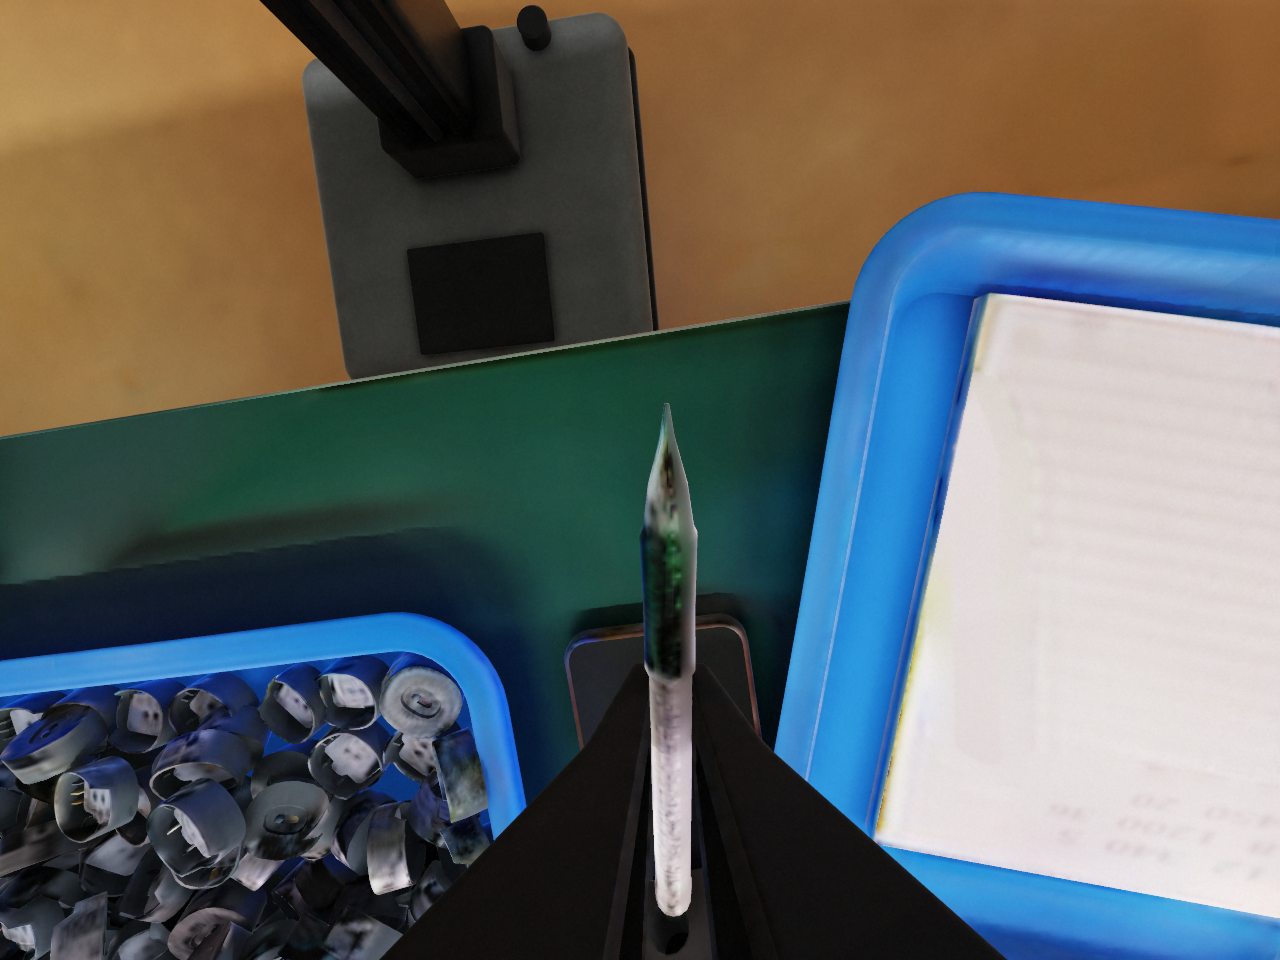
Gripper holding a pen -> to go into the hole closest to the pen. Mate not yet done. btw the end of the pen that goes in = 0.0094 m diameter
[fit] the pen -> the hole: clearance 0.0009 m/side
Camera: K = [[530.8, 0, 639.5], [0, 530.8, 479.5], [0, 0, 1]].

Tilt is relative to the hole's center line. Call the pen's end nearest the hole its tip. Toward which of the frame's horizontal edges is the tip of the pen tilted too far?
Toward the bottom edge
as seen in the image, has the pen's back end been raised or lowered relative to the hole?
it's been raised.
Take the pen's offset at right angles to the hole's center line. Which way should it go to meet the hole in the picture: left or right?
Left
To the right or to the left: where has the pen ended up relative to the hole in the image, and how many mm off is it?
To the right, 3 mm
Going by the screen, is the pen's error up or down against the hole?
The error is up on the screen.
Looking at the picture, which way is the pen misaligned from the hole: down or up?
Up
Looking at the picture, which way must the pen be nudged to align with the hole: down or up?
Down
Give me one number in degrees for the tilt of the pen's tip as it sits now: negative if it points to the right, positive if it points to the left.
+8°
